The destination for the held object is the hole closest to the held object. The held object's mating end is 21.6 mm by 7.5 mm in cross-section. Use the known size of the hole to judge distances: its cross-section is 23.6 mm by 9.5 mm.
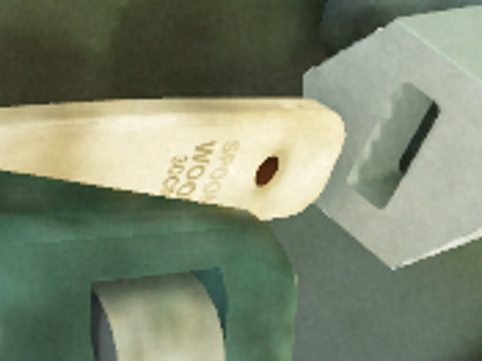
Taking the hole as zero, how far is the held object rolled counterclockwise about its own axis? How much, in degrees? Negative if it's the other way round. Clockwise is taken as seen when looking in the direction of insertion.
8
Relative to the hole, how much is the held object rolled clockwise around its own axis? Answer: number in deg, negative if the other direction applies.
-8
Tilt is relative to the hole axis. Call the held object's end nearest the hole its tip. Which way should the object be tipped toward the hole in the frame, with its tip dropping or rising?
rising
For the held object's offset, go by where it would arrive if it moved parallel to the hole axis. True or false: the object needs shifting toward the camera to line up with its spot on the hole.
True
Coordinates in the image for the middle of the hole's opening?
(392, 145)
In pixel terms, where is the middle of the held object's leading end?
(323, 155)
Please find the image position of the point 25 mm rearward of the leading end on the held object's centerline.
(238, 161)
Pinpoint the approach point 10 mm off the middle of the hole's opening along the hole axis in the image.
(361, 154)
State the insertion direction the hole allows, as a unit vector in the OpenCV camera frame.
[0.68, -0.12, 0.72]
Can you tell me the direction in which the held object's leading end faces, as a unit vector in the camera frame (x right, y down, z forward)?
[0.69, -0.02, 0.72]
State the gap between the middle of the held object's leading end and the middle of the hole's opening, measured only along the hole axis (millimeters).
2.3
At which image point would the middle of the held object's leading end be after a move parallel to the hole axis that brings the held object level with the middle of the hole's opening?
(330, 153)
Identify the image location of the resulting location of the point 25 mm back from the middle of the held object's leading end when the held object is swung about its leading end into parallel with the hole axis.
(240, 176)
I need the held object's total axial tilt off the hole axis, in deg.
6
